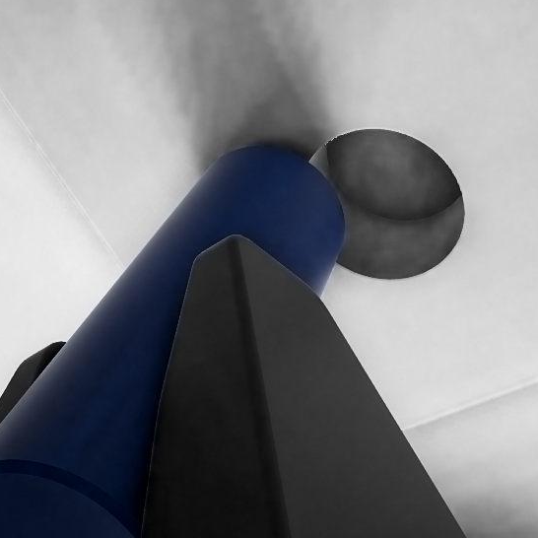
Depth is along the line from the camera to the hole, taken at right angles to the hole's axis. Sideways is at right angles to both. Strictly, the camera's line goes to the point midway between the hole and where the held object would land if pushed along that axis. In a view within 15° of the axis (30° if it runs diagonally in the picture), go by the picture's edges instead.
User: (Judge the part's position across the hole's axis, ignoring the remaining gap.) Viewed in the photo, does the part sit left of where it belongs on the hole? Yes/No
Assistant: Yes

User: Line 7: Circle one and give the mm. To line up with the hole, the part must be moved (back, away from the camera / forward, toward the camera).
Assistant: Forward, toward the camera, 5.2 mm

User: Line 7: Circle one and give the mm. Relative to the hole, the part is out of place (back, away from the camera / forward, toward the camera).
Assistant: Back, away from the camera, 5.2 mm
